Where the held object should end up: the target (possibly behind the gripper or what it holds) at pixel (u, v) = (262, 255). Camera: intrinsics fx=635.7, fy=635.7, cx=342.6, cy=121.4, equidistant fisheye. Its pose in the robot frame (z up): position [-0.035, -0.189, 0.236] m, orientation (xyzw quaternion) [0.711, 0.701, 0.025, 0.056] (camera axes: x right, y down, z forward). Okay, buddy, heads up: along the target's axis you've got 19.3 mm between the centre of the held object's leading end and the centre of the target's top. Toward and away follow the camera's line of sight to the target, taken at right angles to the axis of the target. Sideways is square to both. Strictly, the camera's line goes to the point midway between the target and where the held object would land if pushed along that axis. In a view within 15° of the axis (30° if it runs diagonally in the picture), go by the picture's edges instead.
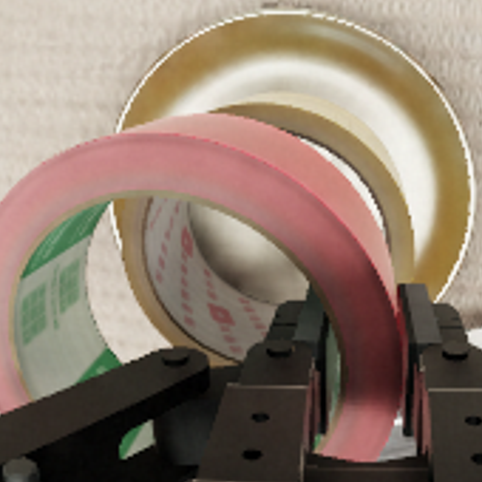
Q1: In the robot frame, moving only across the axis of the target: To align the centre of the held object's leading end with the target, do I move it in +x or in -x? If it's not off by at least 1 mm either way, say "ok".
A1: -x

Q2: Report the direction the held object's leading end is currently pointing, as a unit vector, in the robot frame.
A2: [0.02, -0.01, -1.00]

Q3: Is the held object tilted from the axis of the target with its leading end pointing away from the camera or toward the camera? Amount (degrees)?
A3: 1 deg away

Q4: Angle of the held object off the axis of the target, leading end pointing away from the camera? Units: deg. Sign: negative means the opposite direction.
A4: 1

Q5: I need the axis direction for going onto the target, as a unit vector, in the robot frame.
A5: [0.00, 0.00, -1.00]

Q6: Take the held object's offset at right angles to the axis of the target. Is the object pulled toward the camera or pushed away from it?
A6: pushed

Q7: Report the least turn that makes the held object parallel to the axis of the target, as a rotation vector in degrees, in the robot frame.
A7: [1, 1, 0]

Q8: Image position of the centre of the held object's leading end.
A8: (210, 294)

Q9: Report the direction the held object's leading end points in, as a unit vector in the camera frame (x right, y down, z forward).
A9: [0.03, -0.10, 0.99]

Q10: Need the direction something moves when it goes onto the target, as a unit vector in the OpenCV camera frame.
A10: [0.04, -0.11, 0.99]

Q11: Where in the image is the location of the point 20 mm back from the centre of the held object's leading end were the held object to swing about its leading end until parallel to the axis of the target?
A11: (191, 324)

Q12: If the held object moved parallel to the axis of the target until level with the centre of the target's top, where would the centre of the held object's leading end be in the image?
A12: (225, 271)
